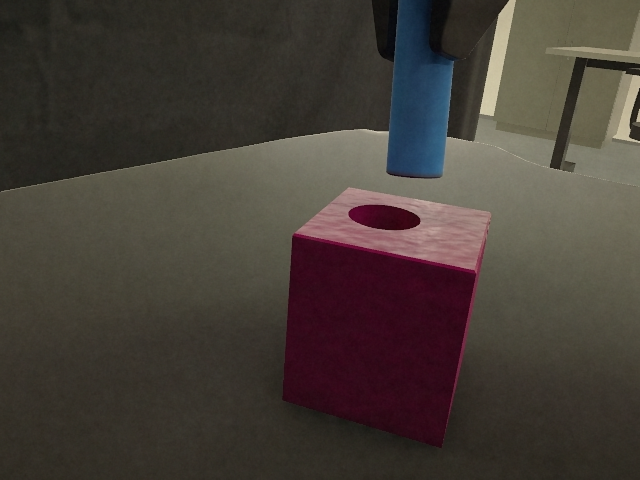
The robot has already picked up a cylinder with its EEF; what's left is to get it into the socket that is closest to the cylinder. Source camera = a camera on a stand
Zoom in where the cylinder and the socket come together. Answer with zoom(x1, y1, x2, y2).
zoom(250, 0, 550, 300)
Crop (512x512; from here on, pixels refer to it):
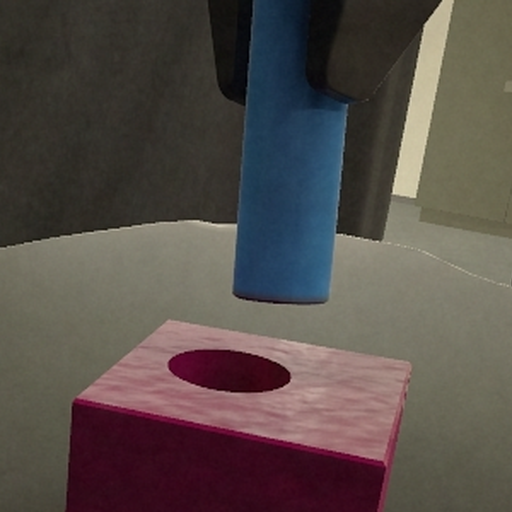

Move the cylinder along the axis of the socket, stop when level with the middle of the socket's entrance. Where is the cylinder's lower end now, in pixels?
(271, 363)

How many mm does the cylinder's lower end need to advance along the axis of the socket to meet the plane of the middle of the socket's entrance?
11.2 mm

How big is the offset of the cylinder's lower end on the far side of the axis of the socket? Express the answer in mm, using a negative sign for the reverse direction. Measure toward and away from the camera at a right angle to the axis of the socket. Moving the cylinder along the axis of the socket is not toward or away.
6.0

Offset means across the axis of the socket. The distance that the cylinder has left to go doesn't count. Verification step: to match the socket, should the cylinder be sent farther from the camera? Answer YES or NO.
NO

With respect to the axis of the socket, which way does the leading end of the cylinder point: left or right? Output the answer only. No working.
Right

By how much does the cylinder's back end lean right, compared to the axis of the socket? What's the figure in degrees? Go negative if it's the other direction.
-3

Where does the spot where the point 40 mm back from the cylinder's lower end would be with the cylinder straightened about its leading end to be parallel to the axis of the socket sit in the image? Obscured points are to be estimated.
(317, 42)

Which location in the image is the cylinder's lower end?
(280, 300)

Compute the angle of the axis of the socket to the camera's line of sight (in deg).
71°

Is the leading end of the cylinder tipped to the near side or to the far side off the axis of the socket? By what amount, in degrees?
Near side, 10°

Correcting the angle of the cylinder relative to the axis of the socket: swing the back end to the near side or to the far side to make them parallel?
Near side
